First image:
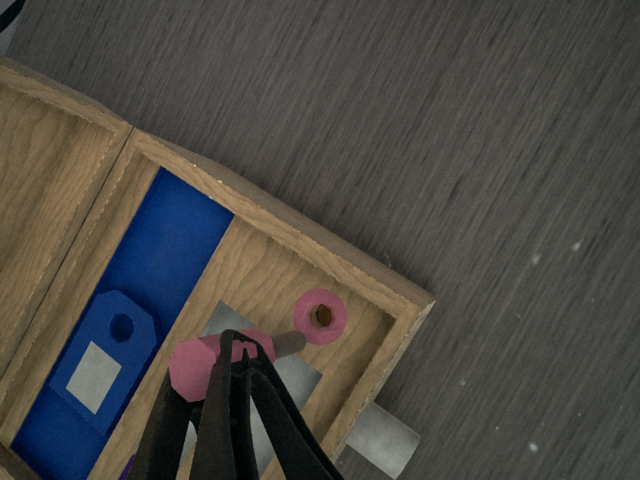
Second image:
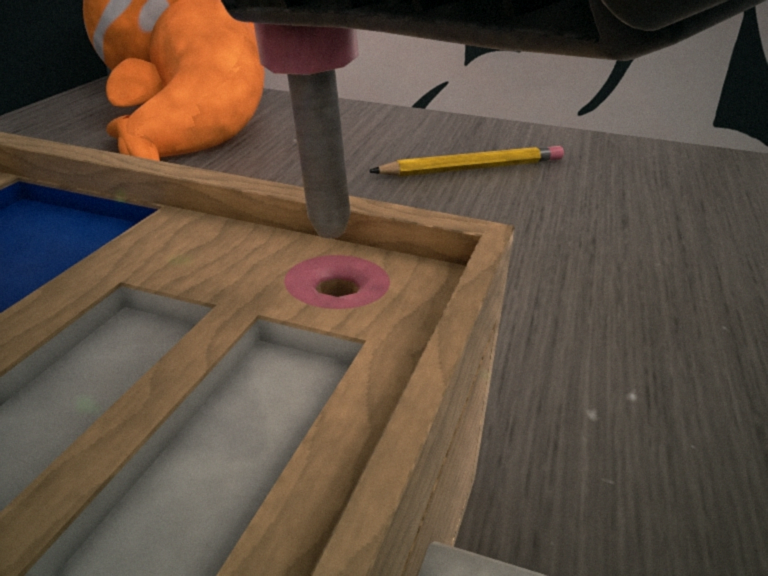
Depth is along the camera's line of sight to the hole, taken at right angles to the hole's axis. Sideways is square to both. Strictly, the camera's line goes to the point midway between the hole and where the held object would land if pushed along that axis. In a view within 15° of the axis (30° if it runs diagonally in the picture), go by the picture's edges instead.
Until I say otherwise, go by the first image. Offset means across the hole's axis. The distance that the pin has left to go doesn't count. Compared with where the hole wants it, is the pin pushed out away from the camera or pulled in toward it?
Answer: Pushed out

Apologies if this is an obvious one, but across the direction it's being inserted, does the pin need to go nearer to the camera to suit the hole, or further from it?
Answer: nearer

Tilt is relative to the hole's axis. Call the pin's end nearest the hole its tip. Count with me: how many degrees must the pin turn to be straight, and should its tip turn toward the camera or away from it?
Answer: 6 degrees, away from the camera.

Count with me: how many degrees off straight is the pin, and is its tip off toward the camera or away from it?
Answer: 6 degrees, toward the camera.

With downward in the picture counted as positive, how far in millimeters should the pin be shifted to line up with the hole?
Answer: -5.7 mm

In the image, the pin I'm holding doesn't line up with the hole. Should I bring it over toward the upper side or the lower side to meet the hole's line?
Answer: upper

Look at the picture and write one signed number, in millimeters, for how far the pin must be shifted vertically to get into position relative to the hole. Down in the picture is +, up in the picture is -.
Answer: -5.7 mm

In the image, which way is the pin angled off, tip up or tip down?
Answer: Tip down
